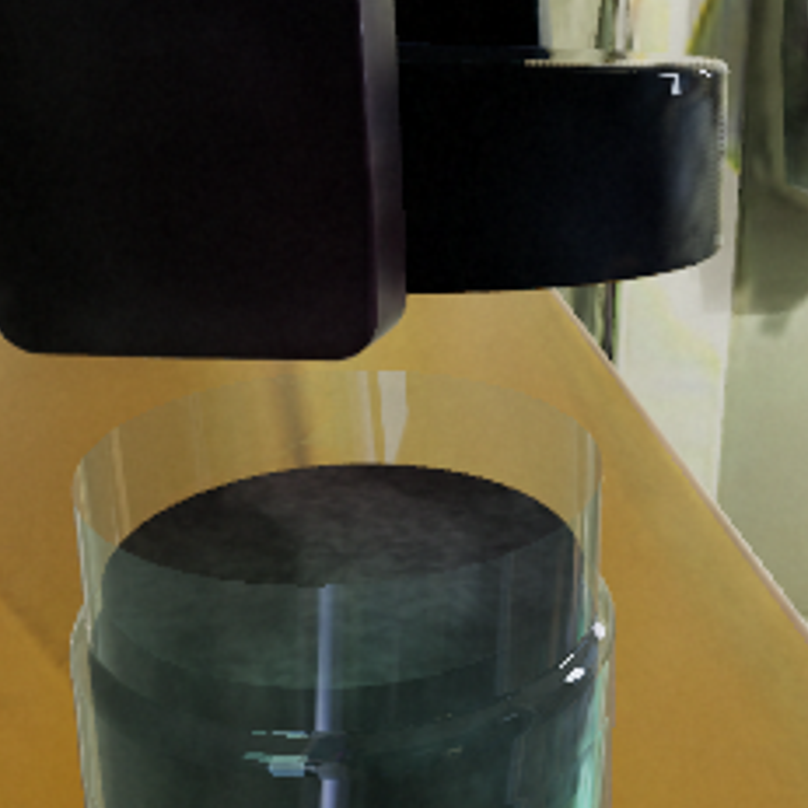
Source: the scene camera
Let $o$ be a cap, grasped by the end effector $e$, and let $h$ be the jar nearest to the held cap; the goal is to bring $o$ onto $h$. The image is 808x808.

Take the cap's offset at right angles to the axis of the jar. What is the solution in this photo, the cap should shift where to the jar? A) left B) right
A
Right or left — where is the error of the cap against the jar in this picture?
Right
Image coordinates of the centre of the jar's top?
(348, 559)
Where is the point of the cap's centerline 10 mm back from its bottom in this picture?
(407, 94)
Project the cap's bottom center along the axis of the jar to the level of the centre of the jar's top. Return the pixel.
(414, 565)
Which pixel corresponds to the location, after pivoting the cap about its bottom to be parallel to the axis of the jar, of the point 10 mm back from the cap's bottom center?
(405, 96)
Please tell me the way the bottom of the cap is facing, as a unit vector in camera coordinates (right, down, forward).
[-0.03, 0.97, 0.23]
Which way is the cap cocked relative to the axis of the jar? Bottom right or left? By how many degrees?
0.8° left
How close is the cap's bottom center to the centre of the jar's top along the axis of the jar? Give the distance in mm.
26.2 mm
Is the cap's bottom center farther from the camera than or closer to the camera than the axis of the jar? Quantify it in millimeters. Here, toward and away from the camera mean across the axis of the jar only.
1.6 mm closer
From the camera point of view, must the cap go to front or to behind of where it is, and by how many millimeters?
To behind, 1.6 mm
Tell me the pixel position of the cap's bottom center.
(408, 237)
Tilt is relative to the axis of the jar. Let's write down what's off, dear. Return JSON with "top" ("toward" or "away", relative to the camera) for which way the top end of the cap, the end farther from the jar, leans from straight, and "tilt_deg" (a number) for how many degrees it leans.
{"top": "away", "tilt_deg": 7.0}
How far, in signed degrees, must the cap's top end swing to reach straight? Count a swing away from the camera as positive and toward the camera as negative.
-7.0°
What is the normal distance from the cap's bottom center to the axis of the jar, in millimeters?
5.3
